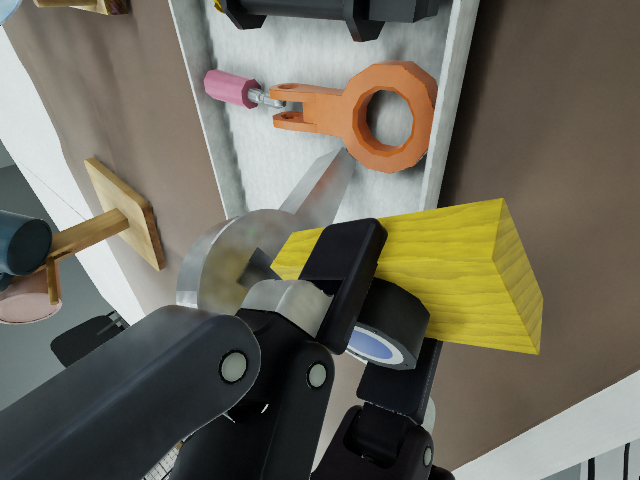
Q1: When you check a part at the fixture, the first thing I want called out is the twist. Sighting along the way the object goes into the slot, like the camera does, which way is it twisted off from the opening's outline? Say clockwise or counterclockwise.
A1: clockwise
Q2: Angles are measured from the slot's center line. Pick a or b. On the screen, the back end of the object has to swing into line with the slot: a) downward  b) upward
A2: b
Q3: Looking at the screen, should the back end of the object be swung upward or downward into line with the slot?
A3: upward
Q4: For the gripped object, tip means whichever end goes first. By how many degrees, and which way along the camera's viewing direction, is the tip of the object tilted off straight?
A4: 1.8° toward the camera
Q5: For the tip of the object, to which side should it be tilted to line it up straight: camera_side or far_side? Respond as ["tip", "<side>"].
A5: ["tip", "far_side"]
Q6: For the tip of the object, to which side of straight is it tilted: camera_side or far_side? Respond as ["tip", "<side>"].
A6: ["tip", "camera_side"]
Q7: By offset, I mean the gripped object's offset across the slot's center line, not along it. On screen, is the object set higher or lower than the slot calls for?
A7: higher
